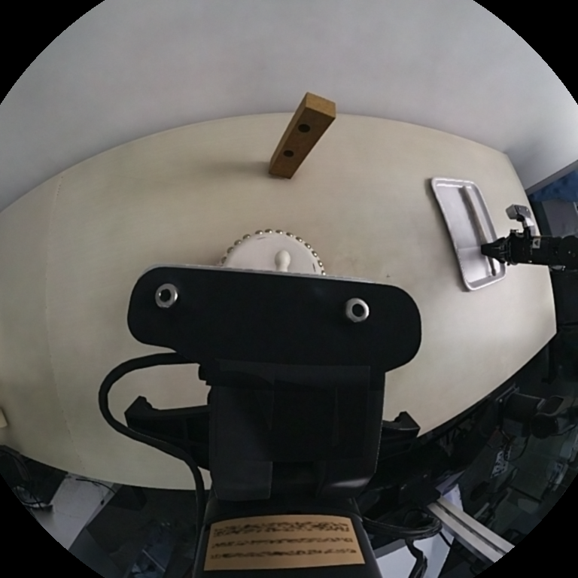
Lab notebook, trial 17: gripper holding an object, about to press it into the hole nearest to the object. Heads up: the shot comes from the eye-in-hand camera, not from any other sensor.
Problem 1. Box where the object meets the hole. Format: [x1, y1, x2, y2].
[160, 80, 380, 300]
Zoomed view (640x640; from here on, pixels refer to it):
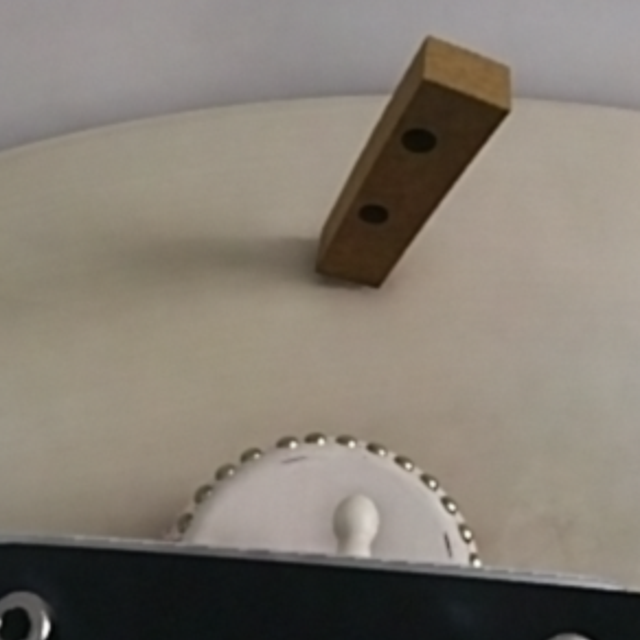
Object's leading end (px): (357, 497)
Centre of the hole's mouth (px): (418, 140)
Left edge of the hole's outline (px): (401, 139)
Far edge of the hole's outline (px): (417, 152)
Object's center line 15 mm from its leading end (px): (353, 537)
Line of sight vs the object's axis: 60°
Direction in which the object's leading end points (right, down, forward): [0.06, -0.93, 0.35]
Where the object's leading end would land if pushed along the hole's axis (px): (397, 129)
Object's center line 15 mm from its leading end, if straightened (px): (352, 540)

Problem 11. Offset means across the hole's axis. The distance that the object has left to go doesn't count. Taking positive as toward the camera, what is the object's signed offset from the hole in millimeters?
+6.1 mm

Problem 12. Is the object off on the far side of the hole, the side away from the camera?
No

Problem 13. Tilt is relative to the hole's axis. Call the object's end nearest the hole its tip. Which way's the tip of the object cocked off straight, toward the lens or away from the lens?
Away

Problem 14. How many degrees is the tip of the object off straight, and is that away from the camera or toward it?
12°, away from the camera

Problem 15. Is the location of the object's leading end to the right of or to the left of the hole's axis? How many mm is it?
Left, 10.0 mm

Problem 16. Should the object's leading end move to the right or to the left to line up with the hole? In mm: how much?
Right, 10.0 mm
